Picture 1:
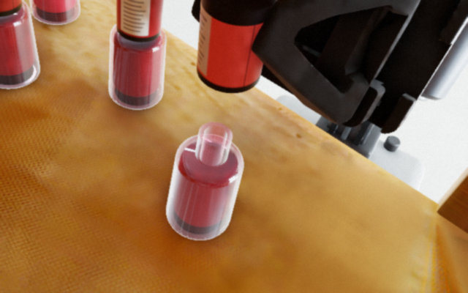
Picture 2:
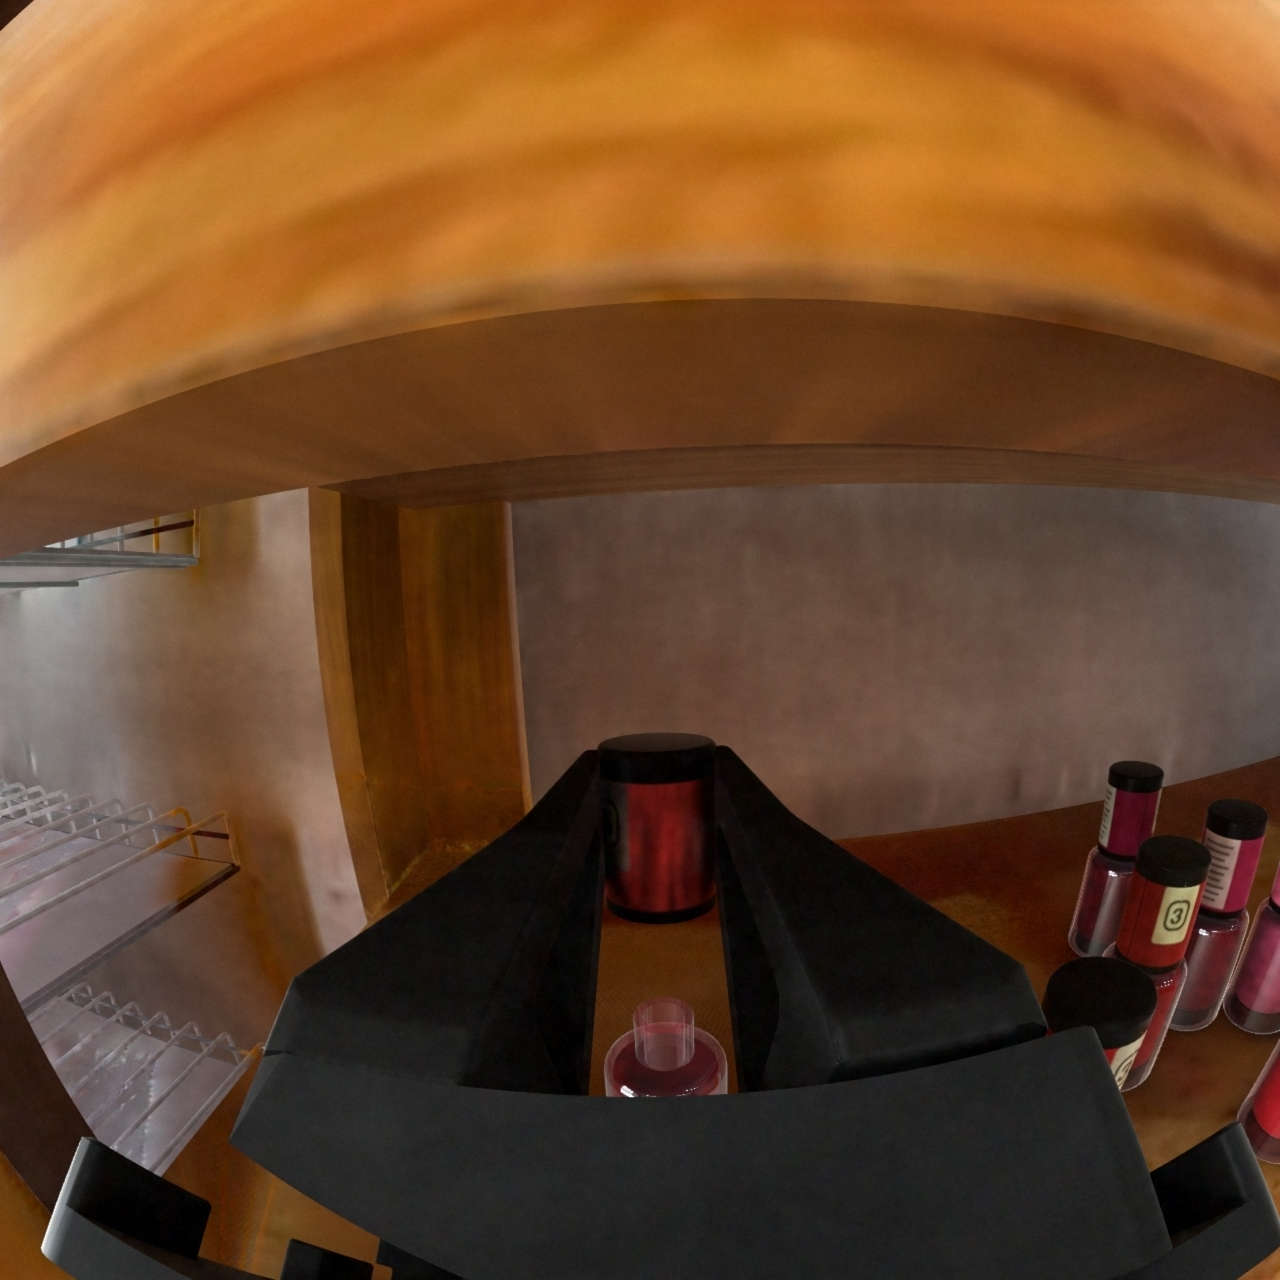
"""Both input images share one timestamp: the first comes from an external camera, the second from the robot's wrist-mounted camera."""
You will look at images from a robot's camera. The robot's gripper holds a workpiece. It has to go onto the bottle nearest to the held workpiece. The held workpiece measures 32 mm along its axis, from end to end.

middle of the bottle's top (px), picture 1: x=215, y=133
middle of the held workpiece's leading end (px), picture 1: x=228, y=70
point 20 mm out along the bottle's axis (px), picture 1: x=224, y=94
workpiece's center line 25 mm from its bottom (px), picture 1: x=237, y=6
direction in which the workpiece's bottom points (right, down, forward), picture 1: [-0.11, 0.63, 0.77]
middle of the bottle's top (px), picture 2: x=663, y=1015
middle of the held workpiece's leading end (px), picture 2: x=660, y=899
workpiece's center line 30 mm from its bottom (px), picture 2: x=656, y=750
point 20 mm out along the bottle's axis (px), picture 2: x=660, y=941
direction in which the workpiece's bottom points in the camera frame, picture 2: [0.03, 1.00, 0.01]
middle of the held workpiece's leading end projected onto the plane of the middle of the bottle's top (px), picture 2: x=665, y=1015
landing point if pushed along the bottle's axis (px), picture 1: x=215, y=132
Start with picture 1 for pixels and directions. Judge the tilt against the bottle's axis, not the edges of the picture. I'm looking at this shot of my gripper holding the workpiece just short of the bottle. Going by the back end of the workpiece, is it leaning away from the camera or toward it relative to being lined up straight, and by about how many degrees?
Toward the camera, 4.1°
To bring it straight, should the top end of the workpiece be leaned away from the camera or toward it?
Lean it 4.1 degrees away from the camera.
